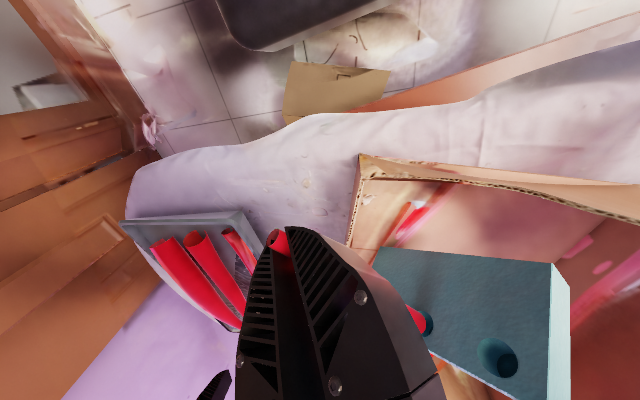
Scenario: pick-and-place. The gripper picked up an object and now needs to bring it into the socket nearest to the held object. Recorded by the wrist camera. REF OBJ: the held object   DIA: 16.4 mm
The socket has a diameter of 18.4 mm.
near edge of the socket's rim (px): x=432, y=331
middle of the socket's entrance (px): x=421, y=323
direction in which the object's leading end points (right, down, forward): [0.69, 0.57, 0.45]
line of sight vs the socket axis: 33.5°
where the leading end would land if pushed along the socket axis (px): x=417, y=324

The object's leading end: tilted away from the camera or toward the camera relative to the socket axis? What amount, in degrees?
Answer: away, 7.8°

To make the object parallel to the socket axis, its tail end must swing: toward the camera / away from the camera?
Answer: away

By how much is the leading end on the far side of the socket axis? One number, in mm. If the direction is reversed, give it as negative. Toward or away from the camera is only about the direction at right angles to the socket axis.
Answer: +1.9

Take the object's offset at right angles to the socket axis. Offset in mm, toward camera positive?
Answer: -1.9 mm
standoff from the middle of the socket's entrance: 3.9 mm
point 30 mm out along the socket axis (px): x=397, y=306

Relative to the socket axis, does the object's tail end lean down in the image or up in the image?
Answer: down

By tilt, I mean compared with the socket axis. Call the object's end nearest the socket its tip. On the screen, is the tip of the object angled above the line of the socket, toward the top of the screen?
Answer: Yes
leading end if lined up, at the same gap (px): x=418, y=321
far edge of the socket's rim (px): x=411, y=316
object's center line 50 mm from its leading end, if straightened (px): x=372, y=293
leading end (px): x=414, y=322

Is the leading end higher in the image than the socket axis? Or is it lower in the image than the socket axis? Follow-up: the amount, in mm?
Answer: lower, 2.2 mm
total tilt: 8.0°
